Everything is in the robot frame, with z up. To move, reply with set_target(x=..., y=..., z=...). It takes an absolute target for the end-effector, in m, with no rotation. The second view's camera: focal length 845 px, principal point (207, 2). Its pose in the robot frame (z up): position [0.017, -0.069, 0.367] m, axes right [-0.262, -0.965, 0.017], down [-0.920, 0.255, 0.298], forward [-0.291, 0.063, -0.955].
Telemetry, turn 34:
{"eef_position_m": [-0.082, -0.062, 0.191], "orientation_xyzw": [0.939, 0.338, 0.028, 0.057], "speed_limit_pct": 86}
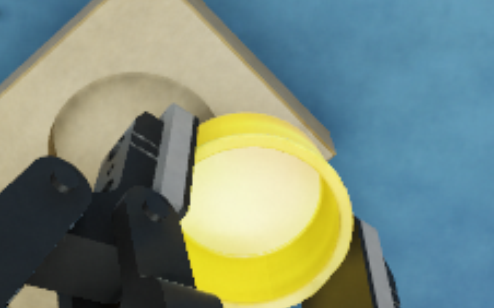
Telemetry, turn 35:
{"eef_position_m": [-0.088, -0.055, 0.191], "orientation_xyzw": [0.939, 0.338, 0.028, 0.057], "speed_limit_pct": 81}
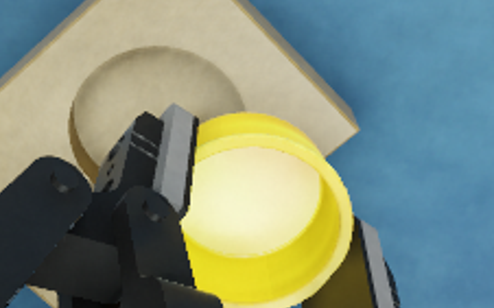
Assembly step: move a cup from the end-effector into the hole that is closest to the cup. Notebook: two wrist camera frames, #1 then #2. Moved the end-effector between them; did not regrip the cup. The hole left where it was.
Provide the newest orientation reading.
[0.939, 0.338, 0.028, 0.057]

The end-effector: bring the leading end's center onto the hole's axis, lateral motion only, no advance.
set_target(x=-0.073, y=-0.037, z=0.191)

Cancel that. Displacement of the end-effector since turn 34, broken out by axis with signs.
[-0.006, 0.007, 0.000]
